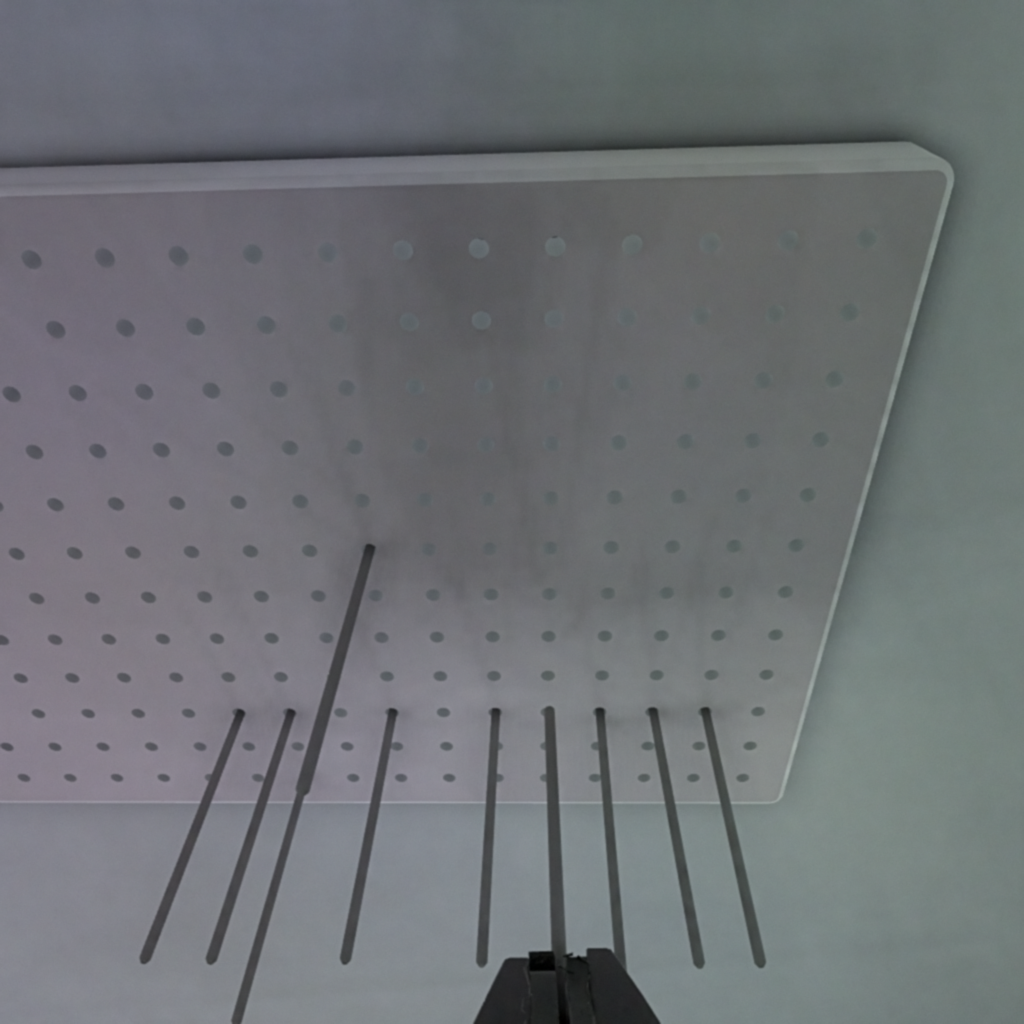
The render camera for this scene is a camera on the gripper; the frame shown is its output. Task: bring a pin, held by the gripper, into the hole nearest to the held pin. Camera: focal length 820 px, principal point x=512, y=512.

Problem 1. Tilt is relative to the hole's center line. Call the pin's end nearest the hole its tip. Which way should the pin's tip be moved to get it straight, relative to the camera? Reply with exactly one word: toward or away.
toward

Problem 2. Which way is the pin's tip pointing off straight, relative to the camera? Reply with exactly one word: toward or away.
away

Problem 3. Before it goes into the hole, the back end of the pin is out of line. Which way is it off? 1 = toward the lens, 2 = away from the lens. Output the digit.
1
